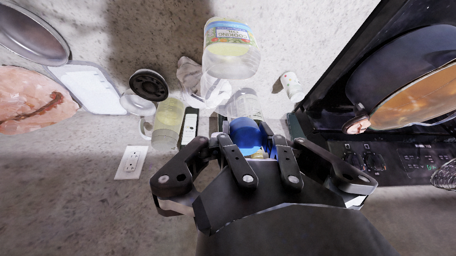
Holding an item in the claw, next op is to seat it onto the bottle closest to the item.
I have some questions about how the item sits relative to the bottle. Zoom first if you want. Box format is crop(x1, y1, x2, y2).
crop(200, 80, 300, 180)
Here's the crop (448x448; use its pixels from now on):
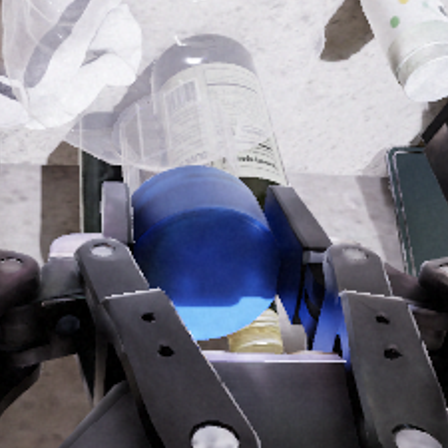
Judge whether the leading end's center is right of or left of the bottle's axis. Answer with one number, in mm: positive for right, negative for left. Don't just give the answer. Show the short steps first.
Leading end at (189, 227), bottle at (181, 183)
Gap along the axis ≈ 16.1 mm
Pushed straight on, it lands at (183, 184)
Its miss has a component of 1.3 px right
Scale that way ≈ 3.24 px/mm
Offset = 1.3 / 3.24 = 0.4 mm
So: 0.4
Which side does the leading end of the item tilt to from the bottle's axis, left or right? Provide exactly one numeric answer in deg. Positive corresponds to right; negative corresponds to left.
-3
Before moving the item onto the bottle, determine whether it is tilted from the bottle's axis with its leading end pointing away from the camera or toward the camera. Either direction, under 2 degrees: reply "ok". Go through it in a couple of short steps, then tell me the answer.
If it were straight, the item would be seen about 58° from end-on
It's seen about 32° from end-on
Its back end leans 58 - 32 = 26° toward the camera, so its leading end points away from the camera
So: away
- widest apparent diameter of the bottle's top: 117 px
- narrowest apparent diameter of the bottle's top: 69 px
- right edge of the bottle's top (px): (240, 174)
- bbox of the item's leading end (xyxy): [118, 163, 259, 285]
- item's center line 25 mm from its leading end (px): (201, 277)
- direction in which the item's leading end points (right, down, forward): [-0.04, -0.50, 0.87]
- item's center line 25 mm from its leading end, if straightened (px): (200, 304)
